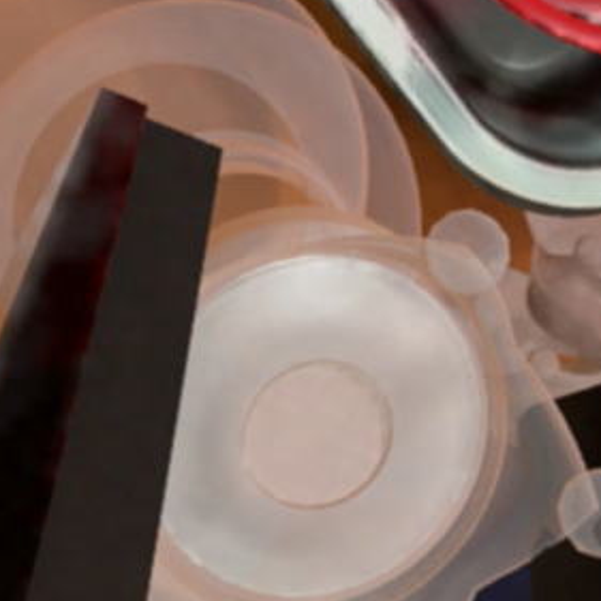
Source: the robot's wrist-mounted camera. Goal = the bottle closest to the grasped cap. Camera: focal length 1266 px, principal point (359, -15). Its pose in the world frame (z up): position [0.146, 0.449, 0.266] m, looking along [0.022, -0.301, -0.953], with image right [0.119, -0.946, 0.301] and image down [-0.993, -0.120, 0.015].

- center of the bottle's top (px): (236, 297)
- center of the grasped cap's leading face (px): (293, 380)
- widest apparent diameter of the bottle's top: 289 px
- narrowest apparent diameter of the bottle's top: 265 px
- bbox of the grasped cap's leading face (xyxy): [113, 206, 462, 551]
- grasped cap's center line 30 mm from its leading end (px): (351, 507)
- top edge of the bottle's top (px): (236, 156)
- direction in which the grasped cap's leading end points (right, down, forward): [-0.22, -0.06, 0.97]
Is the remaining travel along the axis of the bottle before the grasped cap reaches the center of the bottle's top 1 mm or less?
no
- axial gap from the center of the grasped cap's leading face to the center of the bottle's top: 0.0286 m
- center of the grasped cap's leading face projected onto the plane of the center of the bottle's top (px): (238, 311)
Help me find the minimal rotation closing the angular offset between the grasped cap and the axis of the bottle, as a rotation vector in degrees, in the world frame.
[5, 3, 0]
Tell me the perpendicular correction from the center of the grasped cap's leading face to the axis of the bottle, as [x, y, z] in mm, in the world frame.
[1.9, 0.5, 0.0]
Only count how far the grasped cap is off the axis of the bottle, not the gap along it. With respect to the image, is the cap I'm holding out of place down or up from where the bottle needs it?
down
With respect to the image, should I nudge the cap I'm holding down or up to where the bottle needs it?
up
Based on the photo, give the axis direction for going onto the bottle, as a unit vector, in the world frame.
[0.00, 0.00, -1.00]
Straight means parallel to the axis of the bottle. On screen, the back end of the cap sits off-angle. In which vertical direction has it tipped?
Down
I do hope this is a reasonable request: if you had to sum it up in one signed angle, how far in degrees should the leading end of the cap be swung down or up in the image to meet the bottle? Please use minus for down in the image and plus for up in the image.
-3°
